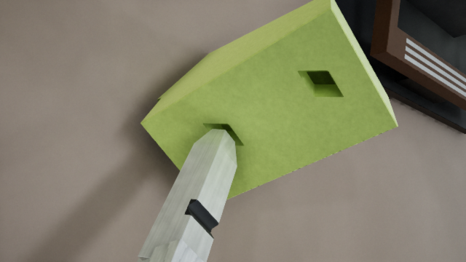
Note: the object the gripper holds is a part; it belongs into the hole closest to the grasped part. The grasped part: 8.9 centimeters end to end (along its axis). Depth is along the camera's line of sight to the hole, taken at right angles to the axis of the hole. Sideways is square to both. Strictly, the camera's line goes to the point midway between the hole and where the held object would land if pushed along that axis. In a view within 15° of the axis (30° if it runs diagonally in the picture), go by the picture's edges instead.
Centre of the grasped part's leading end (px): (223, 135)
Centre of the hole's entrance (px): (223, 134)
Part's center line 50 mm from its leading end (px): (179, 242)
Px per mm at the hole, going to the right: 2.6
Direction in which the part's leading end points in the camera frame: [0.21, -0.56, 0.80]
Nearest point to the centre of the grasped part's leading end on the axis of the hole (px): (221, 138)
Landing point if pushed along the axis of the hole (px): (225, 131)
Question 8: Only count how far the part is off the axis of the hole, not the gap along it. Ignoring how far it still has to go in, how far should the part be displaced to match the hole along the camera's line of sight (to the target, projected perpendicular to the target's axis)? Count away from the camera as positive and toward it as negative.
+1.7 mm
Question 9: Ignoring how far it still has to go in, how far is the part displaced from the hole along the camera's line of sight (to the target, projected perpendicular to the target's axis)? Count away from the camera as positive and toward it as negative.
-1.7 mm
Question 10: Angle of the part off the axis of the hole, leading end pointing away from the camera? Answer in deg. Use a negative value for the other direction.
-4.9
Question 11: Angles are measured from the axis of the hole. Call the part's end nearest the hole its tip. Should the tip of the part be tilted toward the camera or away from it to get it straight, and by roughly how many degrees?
Away from the camera, 4.9°
